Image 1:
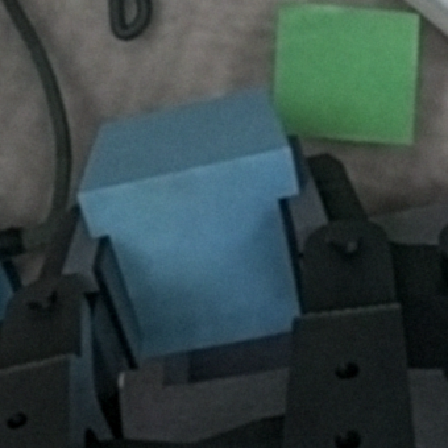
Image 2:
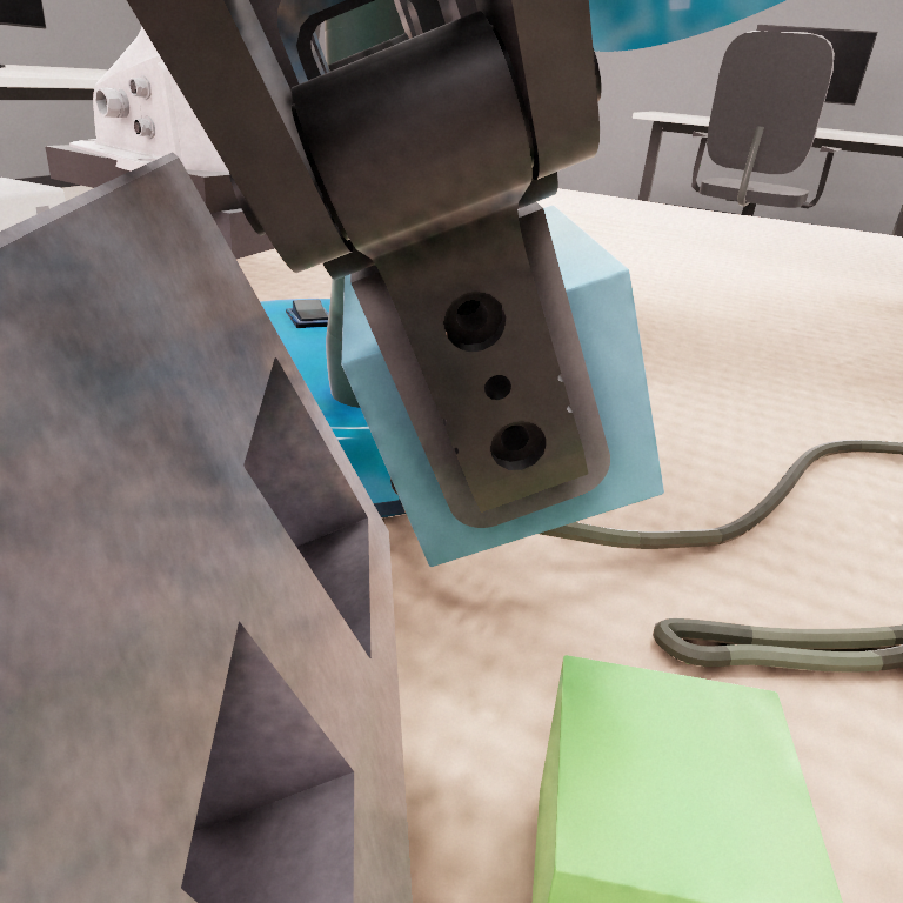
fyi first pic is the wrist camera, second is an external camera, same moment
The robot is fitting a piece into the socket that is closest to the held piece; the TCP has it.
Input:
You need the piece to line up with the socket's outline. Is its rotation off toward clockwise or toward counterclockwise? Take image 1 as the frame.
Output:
It's off toward counterclockwise.

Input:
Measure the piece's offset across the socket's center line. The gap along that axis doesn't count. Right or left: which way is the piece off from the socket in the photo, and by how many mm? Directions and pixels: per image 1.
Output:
Left, 3.3 mm

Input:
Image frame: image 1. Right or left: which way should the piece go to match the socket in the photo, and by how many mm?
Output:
Right, 3.3 mm

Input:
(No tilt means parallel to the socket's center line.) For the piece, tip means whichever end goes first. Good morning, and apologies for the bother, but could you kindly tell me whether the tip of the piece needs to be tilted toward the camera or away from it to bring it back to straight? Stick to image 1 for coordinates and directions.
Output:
Away

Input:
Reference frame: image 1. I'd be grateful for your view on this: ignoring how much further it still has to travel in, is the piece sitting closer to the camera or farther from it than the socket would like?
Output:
closer

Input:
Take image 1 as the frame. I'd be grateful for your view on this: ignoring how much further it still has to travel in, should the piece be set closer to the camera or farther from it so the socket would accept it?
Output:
farther
